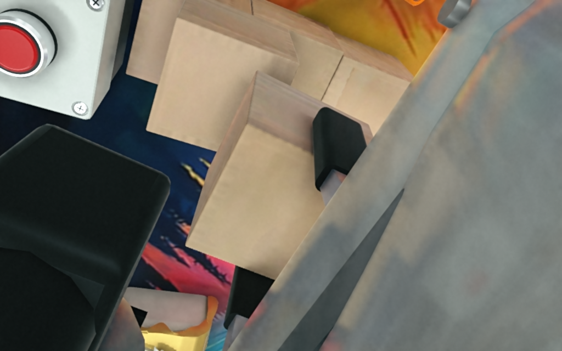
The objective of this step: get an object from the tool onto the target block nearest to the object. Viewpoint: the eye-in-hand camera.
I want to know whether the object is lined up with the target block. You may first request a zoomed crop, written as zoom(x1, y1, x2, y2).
zoom(190, 0, 510, 320)
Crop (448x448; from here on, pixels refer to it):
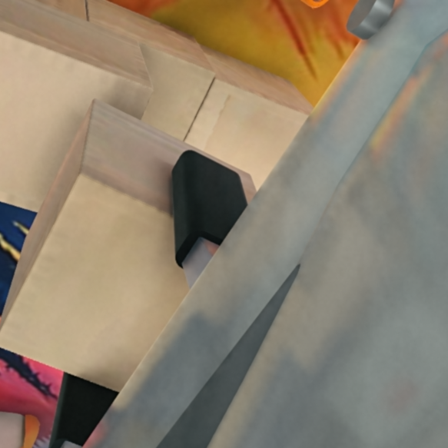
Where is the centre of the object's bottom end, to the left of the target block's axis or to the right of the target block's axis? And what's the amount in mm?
14.0 mm left
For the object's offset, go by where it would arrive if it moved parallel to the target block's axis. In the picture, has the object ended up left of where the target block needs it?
Yes
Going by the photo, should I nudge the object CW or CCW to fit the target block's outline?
Nudge it 5° CCW.
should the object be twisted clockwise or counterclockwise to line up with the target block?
counterclockwise
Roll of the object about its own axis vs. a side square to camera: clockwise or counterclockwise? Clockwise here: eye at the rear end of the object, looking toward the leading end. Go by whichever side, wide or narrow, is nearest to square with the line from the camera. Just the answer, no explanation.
clockwise
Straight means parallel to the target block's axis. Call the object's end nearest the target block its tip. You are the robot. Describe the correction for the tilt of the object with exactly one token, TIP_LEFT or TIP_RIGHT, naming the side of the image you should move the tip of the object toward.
TIP_LEFT
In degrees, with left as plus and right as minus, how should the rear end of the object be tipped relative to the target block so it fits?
-4°
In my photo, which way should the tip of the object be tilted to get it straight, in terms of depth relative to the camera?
Toward the camera
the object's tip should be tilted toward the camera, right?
yes
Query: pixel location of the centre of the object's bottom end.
[134, 207]
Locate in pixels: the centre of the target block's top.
[150, 119]
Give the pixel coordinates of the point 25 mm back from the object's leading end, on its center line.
[134, 244]
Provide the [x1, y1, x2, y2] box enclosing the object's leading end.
[24, 96, 251, 300]
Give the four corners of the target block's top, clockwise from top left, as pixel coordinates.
[137, 40], [217, 72], [161, 187], [88, 163]
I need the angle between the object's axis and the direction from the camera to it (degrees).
27
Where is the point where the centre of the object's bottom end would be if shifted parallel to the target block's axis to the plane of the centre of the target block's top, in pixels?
[120, 127]
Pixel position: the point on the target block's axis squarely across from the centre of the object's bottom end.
[173, 198]
